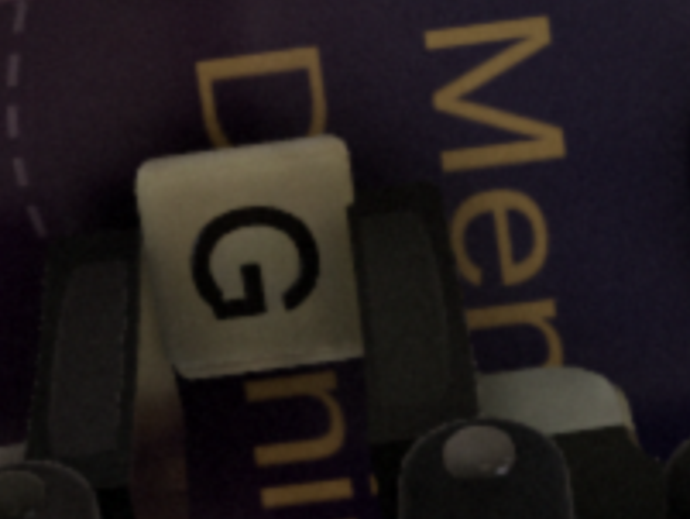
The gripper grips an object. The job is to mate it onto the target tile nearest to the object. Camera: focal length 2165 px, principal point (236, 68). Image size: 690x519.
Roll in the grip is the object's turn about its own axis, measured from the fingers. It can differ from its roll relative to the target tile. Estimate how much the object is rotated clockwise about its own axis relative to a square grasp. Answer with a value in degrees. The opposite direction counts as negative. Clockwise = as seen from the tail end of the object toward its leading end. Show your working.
Across its leading end, its midline runs from (151, 258) to (358, 231)
Square in the fingers, that would run from (151, 259) to (358, 230)
So it's rolled about 0°
=> 0

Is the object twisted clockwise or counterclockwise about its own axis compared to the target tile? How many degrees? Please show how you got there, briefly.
Across its leading end, its midline runs from (151, 258) to (358, 231)
Matched to the target tile, that would run from (151, 259) to (358, 230)
So it's rolled about 0°
=> 0°

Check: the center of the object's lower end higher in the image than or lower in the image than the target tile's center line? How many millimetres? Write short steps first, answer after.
Leading end at (254, 245), target tile at (260, 274)
Gap along the axis ≈ 5.9 mm
Pushed straight on, it lands at (256, 229)
Its miss has a component of 44.1 px toward the top of the picture
Scale that way ≈ 10.3 px/mm
Offset = 44.1 / 10.3 = 4.3 mm
=> 4.3 mm higher
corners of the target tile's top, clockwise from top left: (143, 188), (347, 160), (376, 358), (175, 385)
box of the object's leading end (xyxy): [134, 131, 372, 355]
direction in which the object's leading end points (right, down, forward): [0.02, -0.26, 0.97]
